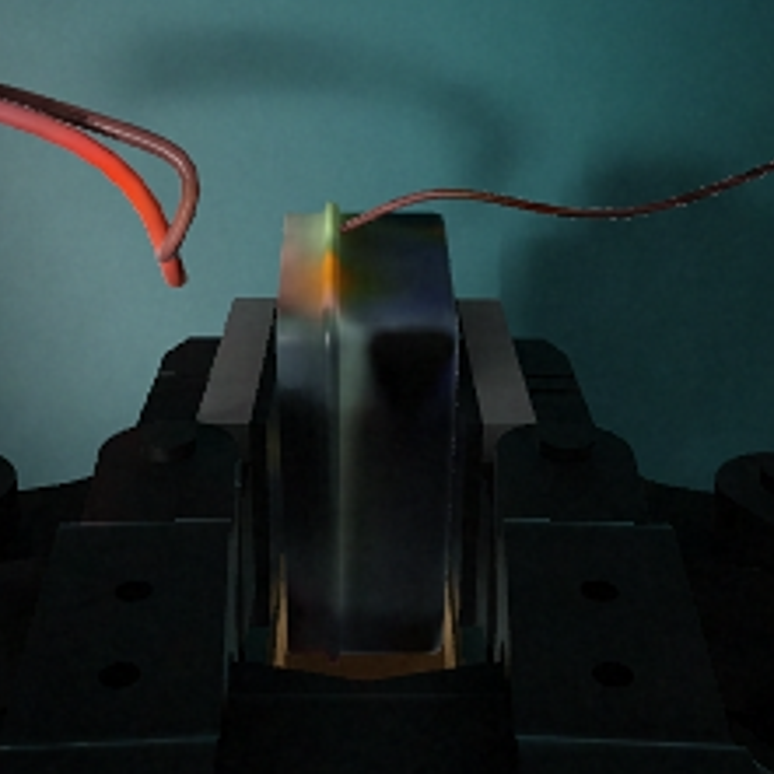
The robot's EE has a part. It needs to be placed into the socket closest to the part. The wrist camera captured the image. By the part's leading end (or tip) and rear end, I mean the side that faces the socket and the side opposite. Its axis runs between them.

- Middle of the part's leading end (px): (362, 592)
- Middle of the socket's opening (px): (364, 625)
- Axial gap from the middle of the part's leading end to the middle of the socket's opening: 5.3 mm
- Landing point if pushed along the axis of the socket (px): (362, 627)
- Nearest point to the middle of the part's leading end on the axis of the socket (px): (364, 590)
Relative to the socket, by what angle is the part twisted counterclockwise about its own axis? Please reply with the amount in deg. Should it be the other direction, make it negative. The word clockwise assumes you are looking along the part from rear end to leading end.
1
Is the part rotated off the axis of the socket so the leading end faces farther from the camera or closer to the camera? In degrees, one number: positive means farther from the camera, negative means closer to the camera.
8
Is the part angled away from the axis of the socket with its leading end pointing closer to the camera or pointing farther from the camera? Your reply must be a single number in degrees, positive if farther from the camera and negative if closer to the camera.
8
